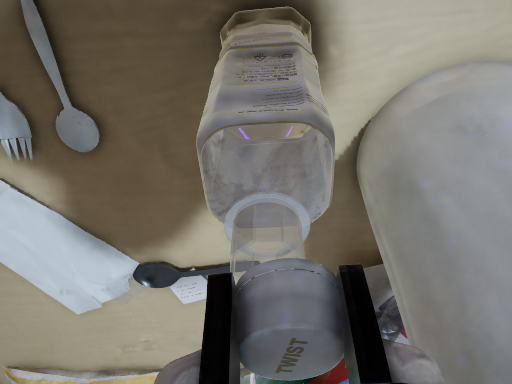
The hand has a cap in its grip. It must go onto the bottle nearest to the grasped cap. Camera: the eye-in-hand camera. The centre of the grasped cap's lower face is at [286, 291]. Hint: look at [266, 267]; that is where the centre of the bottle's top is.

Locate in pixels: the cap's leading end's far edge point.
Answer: [286, 320]
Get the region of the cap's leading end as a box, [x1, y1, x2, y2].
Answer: [235, 258, 338, 320]
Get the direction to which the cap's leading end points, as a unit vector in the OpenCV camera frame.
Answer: [-0.01, -0.66, 0.75]
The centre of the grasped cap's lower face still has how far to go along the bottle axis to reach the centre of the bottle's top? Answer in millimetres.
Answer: 13.8 mm
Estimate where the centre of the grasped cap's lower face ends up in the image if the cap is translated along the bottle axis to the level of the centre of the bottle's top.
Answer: [285, 258]
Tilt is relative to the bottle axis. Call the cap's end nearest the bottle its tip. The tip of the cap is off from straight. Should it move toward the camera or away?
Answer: away
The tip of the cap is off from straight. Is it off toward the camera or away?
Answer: toward
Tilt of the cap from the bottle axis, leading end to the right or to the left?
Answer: left
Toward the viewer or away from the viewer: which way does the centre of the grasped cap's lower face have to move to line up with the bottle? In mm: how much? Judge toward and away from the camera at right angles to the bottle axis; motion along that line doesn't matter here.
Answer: away, 3.9 mm
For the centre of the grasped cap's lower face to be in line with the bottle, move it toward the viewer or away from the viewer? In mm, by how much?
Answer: away, 3.9 mm
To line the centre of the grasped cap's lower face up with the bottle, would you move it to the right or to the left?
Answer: left
